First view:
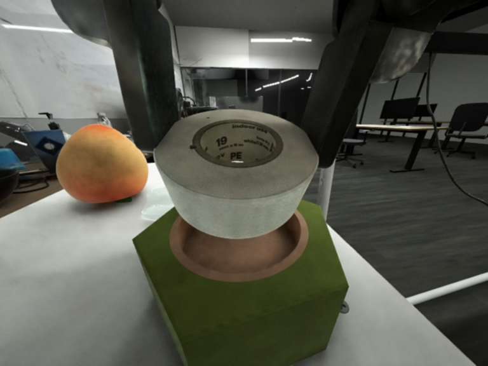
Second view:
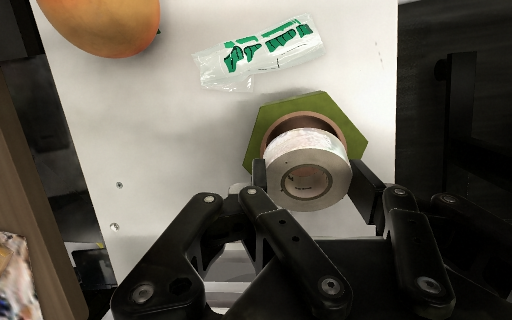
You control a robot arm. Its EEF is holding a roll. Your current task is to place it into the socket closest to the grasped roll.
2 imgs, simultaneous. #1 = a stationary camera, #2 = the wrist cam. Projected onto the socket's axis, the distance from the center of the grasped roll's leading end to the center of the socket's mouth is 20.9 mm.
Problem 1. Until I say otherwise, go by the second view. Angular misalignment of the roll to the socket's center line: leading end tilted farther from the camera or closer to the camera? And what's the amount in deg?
closer, 23 deg
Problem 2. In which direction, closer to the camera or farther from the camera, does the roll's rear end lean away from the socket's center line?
farther
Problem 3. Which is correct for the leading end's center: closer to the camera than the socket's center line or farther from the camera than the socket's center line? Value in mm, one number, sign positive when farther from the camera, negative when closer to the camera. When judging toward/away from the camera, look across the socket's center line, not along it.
0
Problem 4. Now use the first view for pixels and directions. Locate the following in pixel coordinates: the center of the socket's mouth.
(239, 219)
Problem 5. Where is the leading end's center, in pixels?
(237, 179)
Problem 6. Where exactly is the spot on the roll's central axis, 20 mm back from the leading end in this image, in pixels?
(238, 138)
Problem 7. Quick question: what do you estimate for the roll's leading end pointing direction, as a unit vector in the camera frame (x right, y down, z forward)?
[-0.05, 0.70, 0.72]
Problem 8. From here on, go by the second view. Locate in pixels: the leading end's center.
(303, 162)
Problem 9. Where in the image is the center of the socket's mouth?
(302, 154)
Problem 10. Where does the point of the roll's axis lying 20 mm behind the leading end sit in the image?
(306, 183)
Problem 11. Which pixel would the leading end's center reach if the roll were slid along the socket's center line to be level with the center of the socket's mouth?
(302, 154)
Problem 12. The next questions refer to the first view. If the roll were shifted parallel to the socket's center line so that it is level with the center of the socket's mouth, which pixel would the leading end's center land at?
(238, 219)
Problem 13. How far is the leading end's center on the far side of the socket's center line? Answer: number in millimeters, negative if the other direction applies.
0
